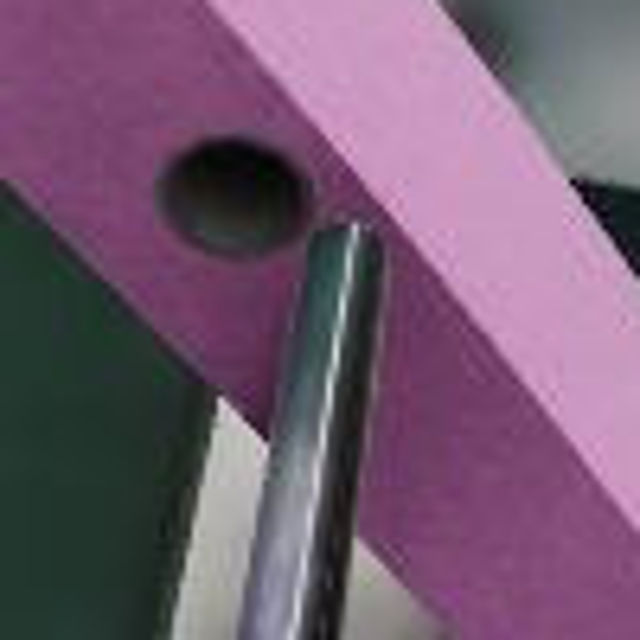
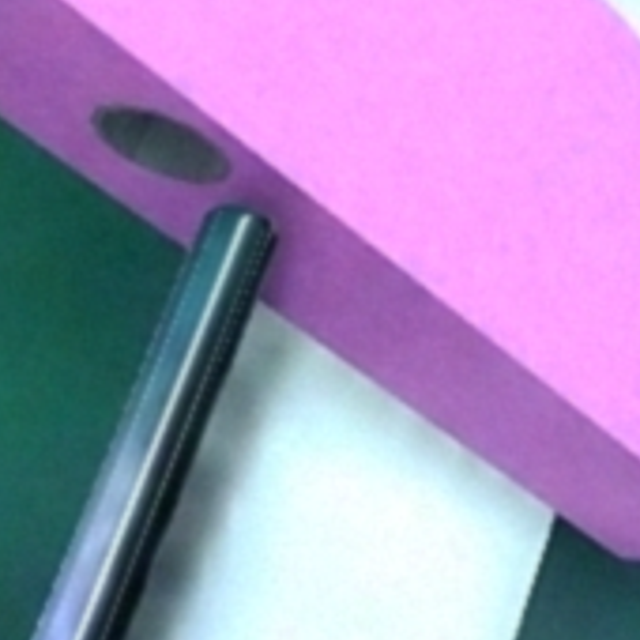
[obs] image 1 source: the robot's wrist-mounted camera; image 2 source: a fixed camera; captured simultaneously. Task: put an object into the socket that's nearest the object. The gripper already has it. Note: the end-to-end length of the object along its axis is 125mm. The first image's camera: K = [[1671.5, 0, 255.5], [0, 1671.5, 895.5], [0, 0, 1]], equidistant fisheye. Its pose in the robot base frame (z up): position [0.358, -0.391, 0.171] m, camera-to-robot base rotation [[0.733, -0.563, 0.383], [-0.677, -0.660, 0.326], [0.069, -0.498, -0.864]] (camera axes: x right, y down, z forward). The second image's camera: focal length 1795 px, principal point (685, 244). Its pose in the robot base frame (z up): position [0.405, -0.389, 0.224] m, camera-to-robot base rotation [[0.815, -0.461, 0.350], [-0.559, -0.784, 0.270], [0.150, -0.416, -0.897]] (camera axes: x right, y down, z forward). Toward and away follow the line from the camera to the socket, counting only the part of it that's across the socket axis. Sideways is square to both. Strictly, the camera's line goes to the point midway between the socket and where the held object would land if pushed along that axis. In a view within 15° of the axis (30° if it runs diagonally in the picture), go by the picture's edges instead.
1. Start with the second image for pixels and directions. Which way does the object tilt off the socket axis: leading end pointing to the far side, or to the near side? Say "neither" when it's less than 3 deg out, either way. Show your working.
If it were straight, the object would be seen about 67° from end-on
It's seen about 77° from end-on
Its tail end leans 77 - 67 = 10° to the far side, so its leading end points to the near side
=> near side

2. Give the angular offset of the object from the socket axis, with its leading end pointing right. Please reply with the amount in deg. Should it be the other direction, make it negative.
-1

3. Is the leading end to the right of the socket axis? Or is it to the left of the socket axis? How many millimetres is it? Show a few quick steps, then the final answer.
Leading end at (248, 213), socket at (161, 145)
Gap along the axis ≈ 3.2 mm
Pushed straight in, it lands at (263, 176)
Its miss has a component of 105.9 px right
Scale that way ≈ 14.22 px/mm
Offset = 105.9 / 14.22 = 7.4 mm
=> 7.4 mm right
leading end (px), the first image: (349, 240)
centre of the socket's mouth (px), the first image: (235, 198)
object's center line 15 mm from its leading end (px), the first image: (322, 421)
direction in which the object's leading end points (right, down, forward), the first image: [0.14, -0.92, 0.35]
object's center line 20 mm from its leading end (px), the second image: (143, 477)
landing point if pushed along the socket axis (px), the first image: (352, 212)

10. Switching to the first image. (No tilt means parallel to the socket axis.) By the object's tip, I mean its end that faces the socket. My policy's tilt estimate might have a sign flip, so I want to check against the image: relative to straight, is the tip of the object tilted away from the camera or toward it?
The tip is tilted toward the camera.
